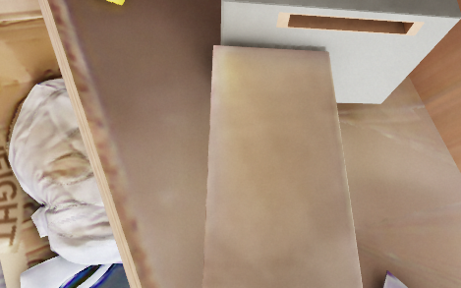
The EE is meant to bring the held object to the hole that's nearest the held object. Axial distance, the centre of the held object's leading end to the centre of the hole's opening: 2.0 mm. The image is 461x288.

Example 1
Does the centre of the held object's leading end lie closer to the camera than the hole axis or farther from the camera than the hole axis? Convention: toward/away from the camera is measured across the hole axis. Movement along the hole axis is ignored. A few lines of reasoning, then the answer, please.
Leading end at (272, 51), hole at (351, 24)
Gap along the axis ≈ 2.0 mm
Pushed straight in, it lands at (272, 47)
Its miss has a component of 15.2 px farther from the camera
Scale that way ≈ 1.49 px/mm
Offset = 15.2 / 1.49 = 10.2 mm
=> Farther
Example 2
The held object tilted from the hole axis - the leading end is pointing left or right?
Left
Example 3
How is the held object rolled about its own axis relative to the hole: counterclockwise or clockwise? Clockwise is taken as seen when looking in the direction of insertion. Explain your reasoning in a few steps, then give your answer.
Across its leading end, its midline runs from (213, 47) to (327, 56)
Matched to the hole, that would run from (213, 49) to (328, 54)
So it's rolled about 3° clockwise
=> Clockwise
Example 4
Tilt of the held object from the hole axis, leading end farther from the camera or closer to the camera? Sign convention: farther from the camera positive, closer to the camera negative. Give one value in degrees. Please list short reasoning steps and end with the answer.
Leading end at (272, 51)
50 mm back along its center line: (279, 177)
If it were straight, that would be at (277, 181)
The difference has a component of 3.5 px closer to the camera
At about 0.76 px/mm, that's 3.5 / 0.76 = 4.6 mm
Its rear end leans asin(4.6 / 50) = 5° that way, so its leading end points farther from the camera
=> +5
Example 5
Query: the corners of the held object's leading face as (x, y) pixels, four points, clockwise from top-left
(213, 41), (330, 51), (325, 60), (213, 52)
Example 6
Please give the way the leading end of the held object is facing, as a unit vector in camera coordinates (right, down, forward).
[-0.08, -0.86, 0.50]
